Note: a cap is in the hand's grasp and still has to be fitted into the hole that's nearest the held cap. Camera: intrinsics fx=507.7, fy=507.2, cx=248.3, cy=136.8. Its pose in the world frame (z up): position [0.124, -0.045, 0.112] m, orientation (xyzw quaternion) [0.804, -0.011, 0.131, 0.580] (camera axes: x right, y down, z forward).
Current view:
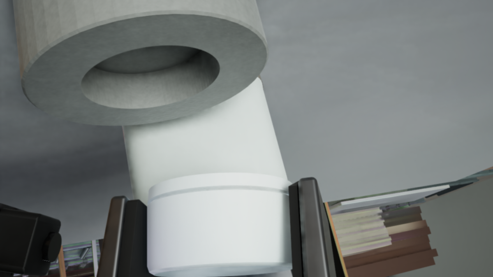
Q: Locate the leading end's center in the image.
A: (221, 190)
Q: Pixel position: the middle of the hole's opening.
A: (152, 80)
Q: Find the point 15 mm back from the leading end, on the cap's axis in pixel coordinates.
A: (223, 249)
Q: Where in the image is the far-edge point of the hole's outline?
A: (160, 105)
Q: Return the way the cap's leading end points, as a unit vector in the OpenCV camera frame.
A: [-0.05, -0.95, 0.32]
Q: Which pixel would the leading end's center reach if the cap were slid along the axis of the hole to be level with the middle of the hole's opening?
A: (194, 67)
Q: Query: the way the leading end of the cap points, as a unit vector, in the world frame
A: [0.17, 0.00, -0.98]
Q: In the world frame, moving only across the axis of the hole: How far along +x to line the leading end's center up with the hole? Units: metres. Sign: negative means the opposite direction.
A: -0.0120
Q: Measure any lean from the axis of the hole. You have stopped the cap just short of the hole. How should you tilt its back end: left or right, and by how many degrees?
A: Right, 10°
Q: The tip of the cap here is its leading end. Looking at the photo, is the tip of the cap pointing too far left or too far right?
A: It's pointing too far right.
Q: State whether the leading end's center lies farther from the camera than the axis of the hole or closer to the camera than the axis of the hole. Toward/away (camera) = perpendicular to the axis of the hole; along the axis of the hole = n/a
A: closer
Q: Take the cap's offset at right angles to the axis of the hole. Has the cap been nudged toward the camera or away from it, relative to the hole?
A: Toward it
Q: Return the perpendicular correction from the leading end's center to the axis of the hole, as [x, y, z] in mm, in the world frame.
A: [-12.0, -4.4, 0.0]
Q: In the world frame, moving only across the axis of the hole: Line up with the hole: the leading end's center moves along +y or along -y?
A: -y
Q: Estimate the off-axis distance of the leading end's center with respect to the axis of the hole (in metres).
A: 0.0128
